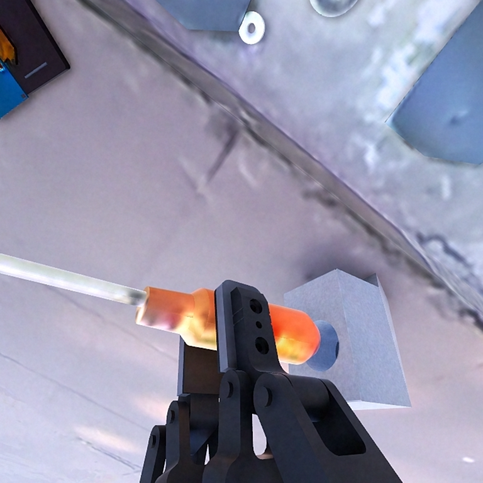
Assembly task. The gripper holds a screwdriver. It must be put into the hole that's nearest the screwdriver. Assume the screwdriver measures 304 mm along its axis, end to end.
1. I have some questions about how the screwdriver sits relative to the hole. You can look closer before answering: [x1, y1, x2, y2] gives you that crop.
[120, 210, 390, 480]
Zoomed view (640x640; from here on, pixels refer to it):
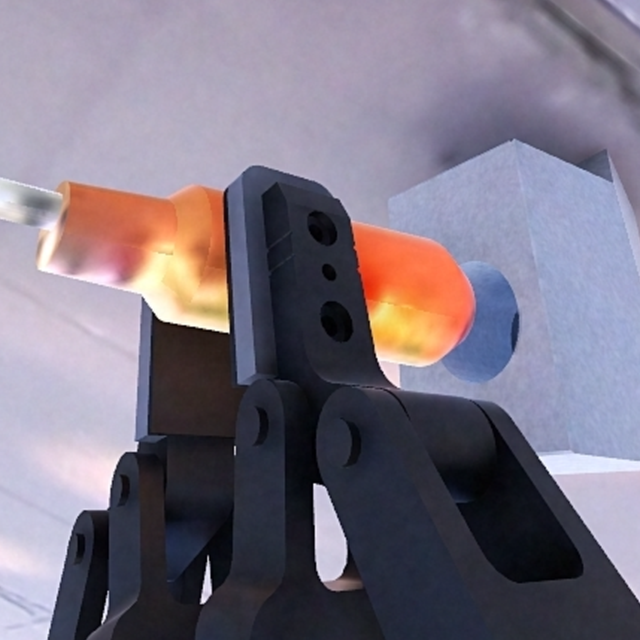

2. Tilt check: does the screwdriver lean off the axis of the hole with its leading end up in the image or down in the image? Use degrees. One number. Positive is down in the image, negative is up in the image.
-1.1

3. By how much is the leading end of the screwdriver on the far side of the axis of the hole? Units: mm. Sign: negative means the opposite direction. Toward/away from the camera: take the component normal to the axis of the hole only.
-10.9

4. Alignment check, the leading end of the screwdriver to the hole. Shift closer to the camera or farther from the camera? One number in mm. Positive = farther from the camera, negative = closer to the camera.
10.9

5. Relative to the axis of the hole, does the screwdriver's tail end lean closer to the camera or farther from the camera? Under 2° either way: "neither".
neither

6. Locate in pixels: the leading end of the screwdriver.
[447, 306]

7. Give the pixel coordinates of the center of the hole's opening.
[472, 320]

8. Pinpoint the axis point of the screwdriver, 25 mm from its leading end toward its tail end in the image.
[368, 288]

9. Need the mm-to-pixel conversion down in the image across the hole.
3.9

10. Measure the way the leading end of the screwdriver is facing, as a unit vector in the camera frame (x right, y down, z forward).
[0.82, 0.32, 0.47]

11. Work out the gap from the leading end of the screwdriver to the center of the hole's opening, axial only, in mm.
21.3

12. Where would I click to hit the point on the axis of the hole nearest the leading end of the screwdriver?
[414, 305]

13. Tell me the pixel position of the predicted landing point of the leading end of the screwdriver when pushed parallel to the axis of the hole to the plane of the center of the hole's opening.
[505, 321]

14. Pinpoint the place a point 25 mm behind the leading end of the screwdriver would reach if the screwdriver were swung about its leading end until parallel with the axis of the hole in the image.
[368, 286]
